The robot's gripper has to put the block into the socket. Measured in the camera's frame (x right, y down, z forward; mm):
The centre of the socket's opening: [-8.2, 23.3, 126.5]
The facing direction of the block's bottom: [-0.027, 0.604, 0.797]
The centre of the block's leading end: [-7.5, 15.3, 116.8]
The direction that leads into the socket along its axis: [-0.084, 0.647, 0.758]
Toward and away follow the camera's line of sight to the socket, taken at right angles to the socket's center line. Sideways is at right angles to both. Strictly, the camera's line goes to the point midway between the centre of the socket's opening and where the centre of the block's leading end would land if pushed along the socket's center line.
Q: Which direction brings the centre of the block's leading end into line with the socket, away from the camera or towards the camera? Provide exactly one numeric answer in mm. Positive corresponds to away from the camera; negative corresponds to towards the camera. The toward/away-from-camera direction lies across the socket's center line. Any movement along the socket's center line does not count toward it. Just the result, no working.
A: 0
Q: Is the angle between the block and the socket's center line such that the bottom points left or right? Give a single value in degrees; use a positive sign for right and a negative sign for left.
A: 3
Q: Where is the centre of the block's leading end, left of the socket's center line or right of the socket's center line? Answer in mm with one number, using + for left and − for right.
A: 0
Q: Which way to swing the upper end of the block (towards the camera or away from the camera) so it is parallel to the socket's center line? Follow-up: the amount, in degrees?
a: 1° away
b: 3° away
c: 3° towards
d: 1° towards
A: b
